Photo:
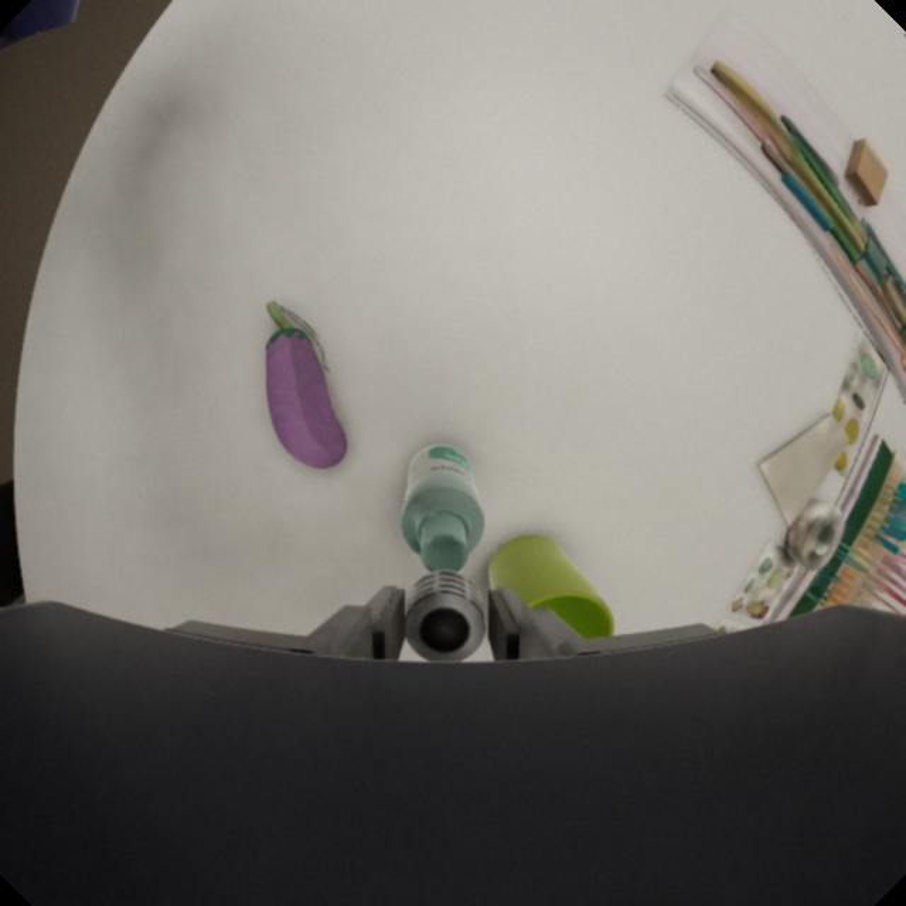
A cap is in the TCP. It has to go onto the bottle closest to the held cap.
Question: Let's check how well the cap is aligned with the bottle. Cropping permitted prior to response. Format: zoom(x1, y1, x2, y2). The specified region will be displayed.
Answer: zoom(340, 470, 550, 680)
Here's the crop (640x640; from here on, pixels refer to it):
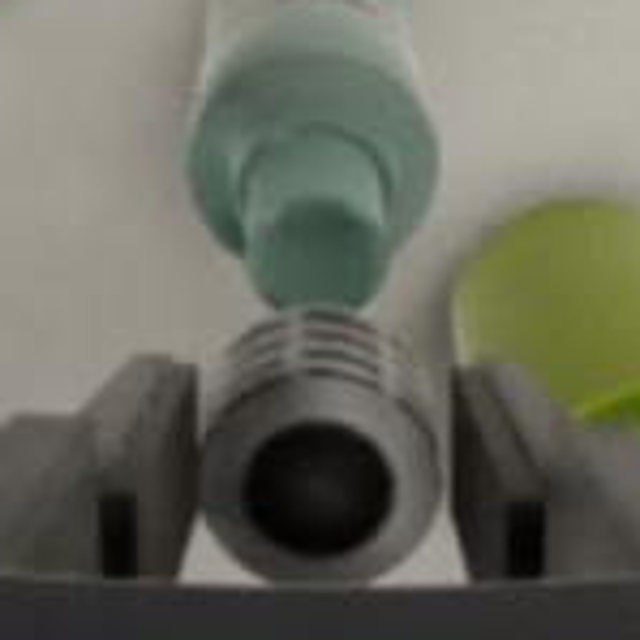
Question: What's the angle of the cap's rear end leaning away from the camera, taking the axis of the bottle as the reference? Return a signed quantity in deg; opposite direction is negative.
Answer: -15
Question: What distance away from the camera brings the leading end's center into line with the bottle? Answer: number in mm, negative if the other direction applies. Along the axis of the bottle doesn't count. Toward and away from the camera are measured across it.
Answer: -4.8
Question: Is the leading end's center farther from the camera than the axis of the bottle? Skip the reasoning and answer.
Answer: Yes
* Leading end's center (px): (318, 412)
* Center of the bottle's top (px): (317, 260)
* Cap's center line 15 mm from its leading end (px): (318, 460)
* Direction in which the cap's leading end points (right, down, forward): [-0.02, 0.00, 1.00]
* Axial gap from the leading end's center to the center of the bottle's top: 29.7 mm
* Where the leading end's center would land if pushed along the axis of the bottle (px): (314, 290)
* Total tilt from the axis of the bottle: 15 degrees
